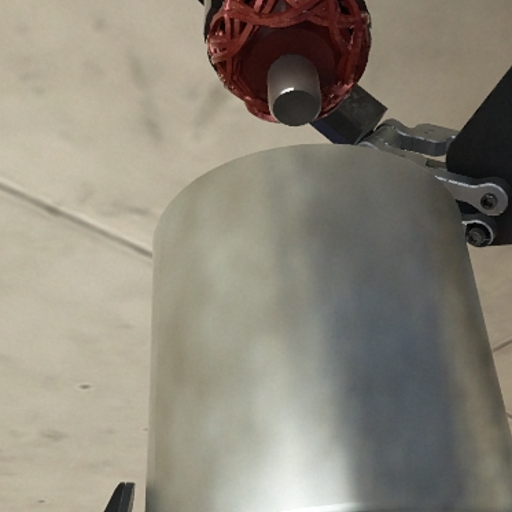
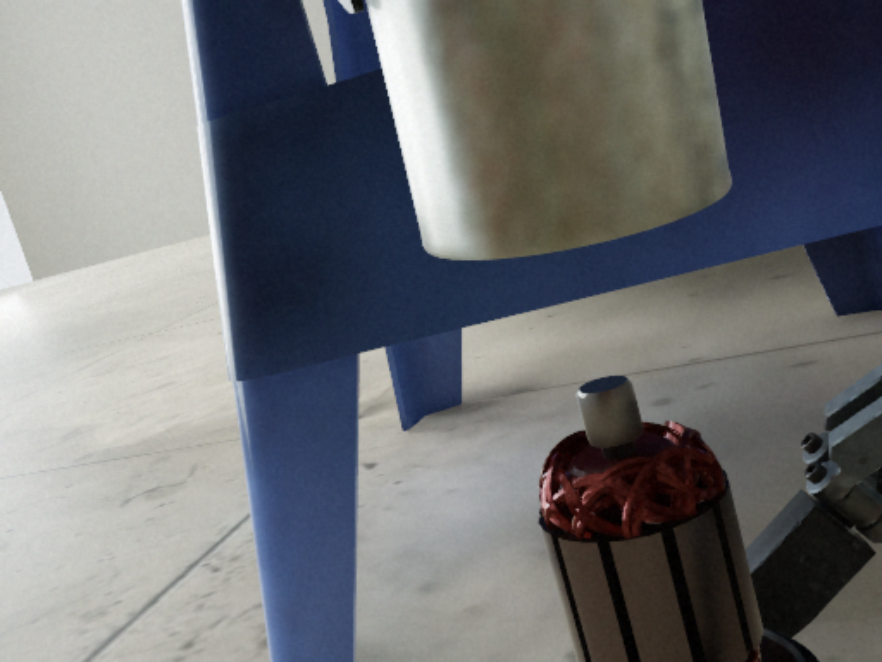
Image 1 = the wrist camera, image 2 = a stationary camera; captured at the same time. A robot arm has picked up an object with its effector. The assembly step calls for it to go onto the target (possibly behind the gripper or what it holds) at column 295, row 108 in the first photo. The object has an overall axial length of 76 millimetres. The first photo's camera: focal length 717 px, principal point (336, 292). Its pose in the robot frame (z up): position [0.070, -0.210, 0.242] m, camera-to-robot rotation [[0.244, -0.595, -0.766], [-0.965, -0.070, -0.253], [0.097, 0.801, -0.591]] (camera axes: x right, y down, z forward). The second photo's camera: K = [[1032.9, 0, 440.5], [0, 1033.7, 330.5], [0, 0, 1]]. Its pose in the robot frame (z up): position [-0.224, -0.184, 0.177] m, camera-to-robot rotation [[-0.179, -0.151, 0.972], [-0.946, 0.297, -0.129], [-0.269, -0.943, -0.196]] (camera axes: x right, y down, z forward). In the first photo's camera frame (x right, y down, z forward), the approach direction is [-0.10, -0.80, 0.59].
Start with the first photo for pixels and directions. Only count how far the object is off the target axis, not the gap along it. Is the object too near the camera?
No
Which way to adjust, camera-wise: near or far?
Near.
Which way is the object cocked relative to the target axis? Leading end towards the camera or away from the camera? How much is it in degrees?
5° towards
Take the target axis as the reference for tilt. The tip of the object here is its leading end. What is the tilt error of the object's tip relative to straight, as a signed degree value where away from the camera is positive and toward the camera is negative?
-5°
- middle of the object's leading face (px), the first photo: (309, 249)
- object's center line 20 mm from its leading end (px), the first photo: (318, 340)
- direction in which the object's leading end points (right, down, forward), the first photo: [-0.10, -0.85, 0.52]
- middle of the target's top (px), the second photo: (602, 384)
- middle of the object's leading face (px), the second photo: (573, 212)
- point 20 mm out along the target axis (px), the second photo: (578, 290)
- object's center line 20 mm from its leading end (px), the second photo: (553, 109)
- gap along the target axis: 35.7 mm
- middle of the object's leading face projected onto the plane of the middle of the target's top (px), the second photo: (617, 387)
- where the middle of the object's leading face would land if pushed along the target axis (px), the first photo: (297, 126)
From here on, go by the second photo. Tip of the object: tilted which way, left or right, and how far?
3° to the left
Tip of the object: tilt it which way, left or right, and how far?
3° to the right
